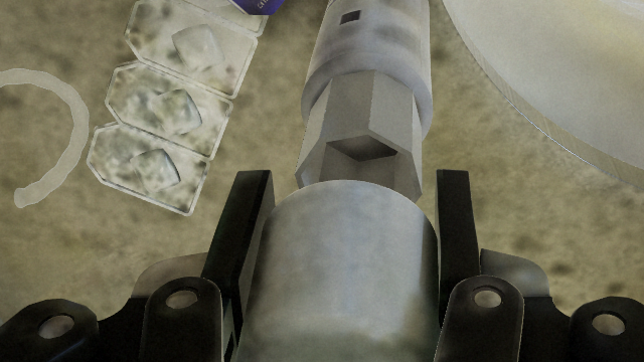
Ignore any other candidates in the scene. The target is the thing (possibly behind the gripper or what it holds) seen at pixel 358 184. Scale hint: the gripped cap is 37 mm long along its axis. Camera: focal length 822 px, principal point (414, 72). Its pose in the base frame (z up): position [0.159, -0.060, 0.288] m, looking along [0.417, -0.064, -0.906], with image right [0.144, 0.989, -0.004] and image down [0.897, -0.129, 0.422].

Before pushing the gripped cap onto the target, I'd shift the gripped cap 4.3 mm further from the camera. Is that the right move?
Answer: No. Swing the gripped cap's back end 5° nearer to the camera, pivoting on its leading end. Then make that move, and guide it straight on.

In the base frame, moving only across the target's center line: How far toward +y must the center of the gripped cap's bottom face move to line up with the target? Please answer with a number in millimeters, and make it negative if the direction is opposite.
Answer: -1.1

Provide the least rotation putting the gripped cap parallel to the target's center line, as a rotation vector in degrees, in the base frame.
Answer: [-1, -5, 0]

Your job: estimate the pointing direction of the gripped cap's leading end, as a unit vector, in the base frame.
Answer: [-0.09, 0.02, -1.00]

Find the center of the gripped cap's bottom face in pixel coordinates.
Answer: (350, 243)

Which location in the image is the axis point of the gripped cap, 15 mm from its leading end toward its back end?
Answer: (344, 298)

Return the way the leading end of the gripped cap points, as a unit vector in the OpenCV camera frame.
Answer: [0.01, -0.50, 0.87]

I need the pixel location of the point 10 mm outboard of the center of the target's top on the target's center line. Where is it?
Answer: (355, 209)

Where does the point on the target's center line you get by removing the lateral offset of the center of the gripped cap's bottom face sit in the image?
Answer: (349, 260)

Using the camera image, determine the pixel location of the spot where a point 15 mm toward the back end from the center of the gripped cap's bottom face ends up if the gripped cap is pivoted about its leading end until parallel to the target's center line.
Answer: (344, 292)
